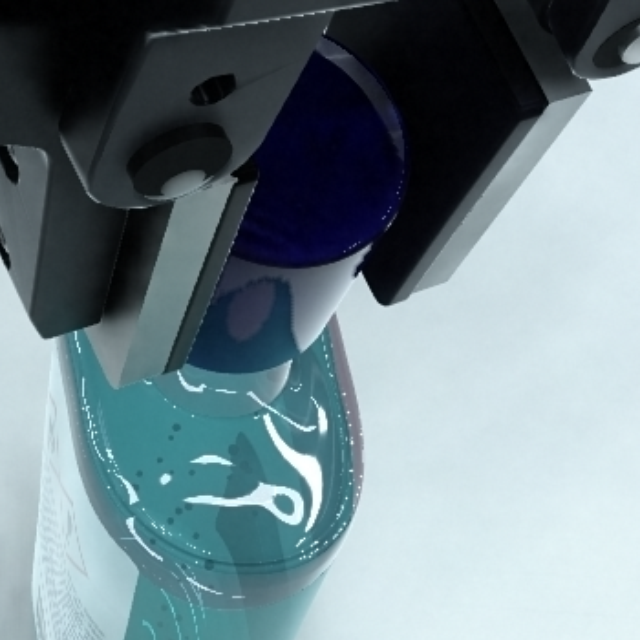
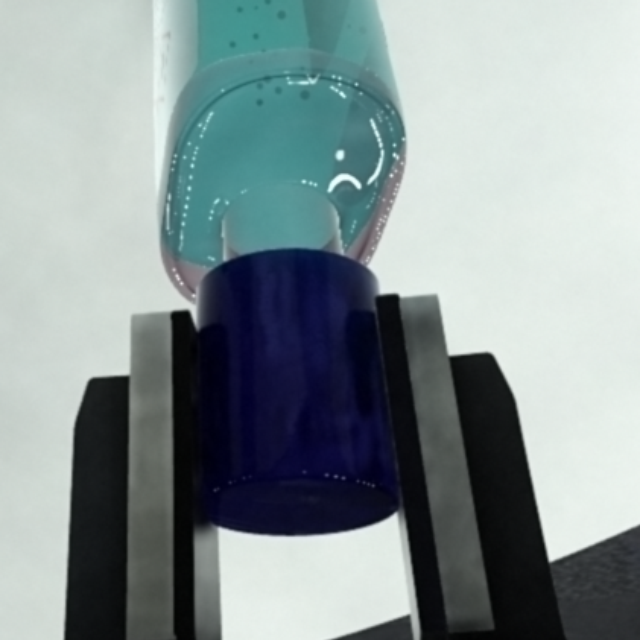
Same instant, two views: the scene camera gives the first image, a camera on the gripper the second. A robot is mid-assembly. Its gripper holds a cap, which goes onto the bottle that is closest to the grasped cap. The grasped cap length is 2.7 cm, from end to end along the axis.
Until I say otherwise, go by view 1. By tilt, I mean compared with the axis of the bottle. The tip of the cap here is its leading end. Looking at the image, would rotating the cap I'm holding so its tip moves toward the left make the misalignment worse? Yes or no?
Yes
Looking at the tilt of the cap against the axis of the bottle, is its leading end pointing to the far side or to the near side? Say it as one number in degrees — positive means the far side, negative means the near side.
11
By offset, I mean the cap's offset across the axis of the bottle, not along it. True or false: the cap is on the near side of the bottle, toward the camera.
False
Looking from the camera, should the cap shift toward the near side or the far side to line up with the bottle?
Near side
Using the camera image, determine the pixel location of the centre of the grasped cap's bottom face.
(226,270)
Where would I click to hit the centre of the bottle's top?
(218,356)
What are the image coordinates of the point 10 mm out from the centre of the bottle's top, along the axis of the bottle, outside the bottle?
(231,303)
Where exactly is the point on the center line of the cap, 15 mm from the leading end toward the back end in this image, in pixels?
(254,201)
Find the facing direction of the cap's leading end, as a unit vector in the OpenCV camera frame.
[-0.31, 0.26, 0.92]
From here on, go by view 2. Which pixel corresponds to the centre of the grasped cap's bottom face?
(287,290)
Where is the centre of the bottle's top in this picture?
(279,225)
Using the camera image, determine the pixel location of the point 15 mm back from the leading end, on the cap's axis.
(292,407)
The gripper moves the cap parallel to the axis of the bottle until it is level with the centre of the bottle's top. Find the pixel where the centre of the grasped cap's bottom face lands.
(279,213)
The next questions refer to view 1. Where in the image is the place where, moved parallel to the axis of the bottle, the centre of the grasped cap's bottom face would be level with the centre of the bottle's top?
(210,338)
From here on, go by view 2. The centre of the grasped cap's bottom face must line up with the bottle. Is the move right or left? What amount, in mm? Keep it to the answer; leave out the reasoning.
0.2 mm left
